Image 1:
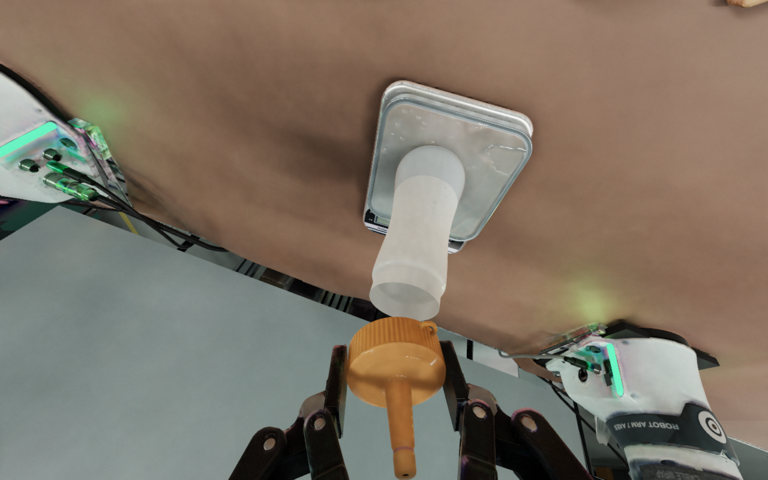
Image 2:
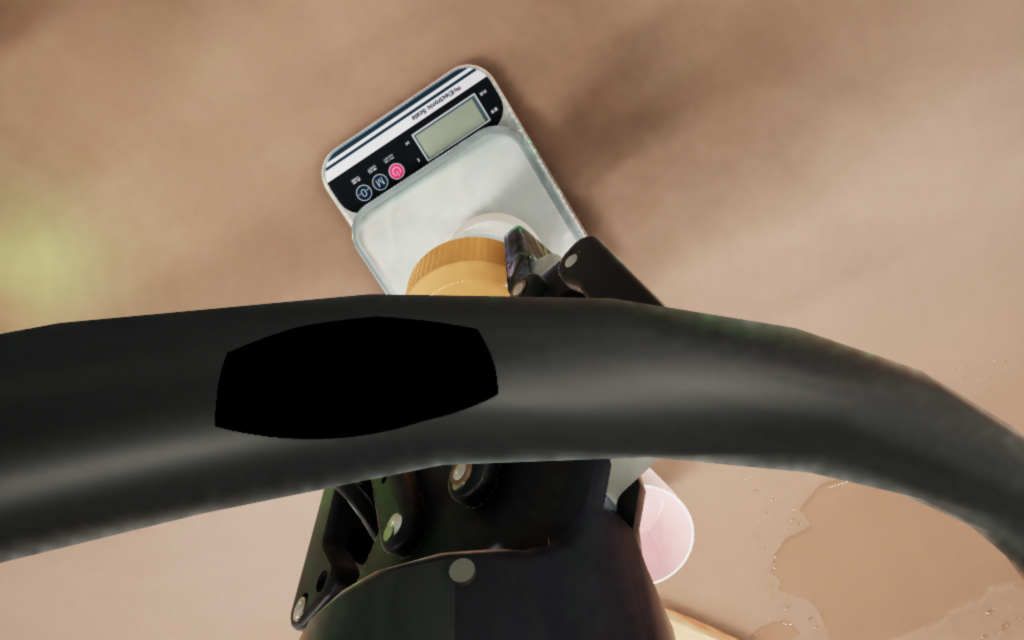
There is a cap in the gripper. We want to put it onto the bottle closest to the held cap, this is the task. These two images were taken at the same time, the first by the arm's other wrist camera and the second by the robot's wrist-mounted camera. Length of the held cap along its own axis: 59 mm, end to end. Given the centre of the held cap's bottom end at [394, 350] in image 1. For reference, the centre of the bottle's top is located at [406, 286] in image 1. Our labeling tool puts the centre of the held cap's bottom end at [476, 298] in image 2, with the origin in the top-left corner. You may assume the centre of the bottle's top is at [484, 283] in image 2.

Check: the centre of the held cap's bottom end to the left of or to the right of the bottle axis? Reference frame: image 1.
right
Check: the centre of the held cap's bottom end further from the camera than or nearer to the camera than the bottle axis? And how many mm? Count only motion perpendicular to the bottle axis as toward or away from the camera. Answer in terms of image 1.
0 mm
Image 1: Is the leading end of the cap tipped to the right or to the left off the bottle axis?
left
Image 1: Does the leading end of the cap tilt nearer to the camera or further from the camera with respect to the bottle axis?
further
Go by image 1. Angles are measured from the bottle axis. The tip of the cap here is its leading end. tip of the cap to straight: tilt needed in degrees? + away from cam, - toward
-22°
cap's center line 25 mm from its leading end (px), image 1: [398, 391]
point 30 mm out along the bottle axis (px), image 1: [398, 326]
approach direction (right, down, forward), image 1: [0.24, -0.72, 0.66]
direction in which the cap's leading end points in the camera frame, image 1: [-0.04, -0.46, 0.89]
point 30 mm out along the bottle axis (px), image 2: [479, 291]
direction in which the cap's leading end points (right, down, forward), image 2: [-0.03, -0.57, 0.82]
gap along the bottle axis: 45 mm
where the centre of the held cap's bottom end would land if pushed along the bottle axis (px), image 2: [483, 286]
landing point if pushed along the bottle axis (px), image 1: [408, 286]
